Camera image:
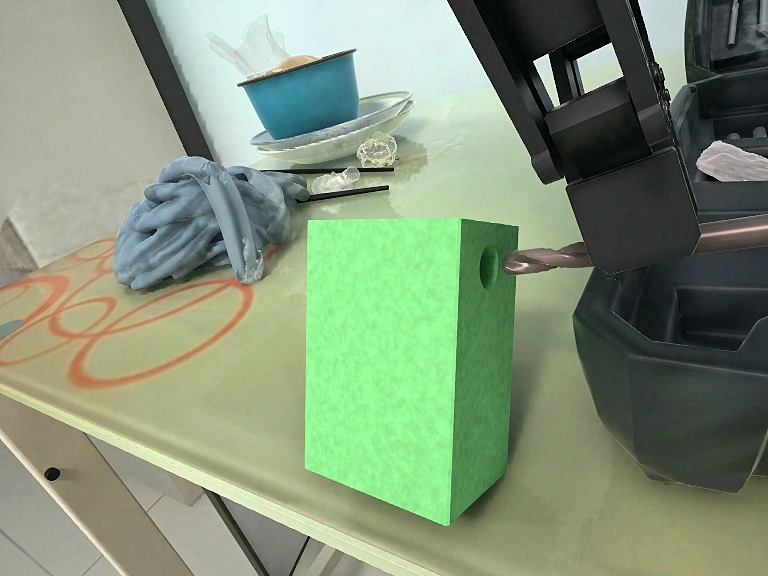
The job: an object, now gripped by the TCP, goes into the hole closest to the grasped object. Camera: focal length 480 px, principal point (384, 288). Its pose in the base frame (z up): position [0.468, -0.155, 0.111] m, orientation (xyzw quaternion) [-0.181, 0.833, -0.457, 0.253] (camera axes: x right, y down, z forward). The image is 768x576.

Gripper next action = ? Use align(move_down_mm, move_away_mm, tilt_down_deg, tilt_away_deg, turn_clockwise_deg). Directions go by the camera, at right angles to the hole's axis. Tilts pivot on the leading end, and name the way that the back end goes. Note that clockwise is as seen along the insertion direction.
align(0.5, -0.6, 10, -3, 0)
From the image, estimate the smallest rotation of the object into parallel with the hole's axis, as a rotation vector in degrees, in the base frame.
[0, -7, -7]
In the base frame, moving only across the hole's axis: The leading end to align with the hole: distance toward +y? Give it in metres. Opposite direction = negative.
0.0008
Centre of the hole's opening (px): (489, 266)
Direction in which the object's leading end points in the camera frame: [-0.83, 0.10, 0.55]
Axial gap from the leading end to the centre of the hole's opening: 0.0025 m
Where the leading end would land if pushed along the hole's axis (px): (490, 264)
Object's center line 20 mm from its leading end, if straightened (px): (592, 269)
